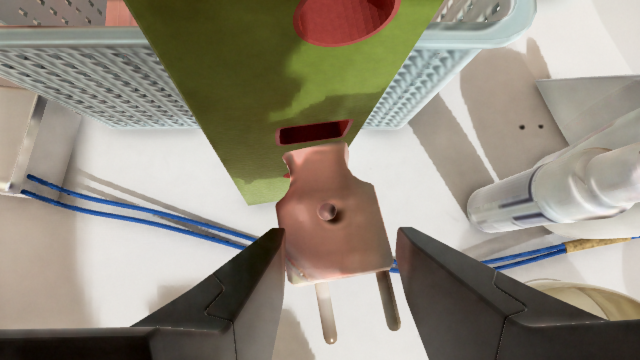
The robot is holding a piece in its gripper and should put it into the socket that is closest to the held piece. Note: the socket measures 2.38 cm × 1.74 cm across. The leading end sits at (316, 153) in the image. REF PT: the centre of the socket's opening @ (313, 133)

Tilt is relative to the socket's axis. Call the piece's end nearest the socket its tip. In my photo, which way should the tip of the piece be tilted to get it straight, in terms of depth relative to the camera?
Toward the camera
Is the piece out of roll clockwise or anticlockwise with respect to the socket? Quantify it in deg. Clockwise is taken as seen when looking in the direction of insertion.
Anticlockwise, 14°
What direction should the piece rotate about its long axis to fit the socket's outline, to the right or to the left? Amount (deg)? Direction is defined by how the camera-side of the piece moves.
Right, 14°
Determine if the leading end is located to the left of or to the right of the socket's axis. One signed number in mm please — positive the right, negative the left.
-0.2
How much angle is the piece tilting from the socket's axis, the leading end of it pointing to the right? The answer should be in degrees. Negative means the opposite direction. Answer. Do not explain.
0
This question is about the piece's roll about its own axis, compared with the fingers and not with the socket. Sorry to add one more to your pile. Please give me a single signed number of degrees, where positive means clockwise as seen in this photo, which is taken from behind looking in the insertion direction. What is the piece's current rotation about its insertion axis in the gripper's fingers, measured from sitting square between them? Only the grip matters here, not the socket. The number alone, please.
-10
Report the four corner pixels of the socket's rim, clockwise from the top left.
(279, 128), (350, 119), (341, 137), (279, 145)
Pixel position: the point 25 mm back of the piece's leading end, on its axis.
(328, 222)
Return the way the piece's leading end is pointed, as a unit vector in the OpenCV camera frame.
[-0.17, -0.92, 0.36]
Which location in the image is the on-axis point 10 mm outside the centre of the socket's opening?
(318, 160)
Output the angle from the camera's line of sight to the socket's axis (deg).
71°
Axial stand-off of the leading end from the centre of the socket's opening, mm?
7.4 mm
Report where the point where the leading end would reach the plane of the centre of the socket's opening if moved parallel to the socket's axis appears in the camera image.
(312, 132)
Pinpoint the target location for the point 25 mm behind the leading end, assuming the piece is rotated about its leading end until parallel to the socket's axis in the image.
(329, 224)
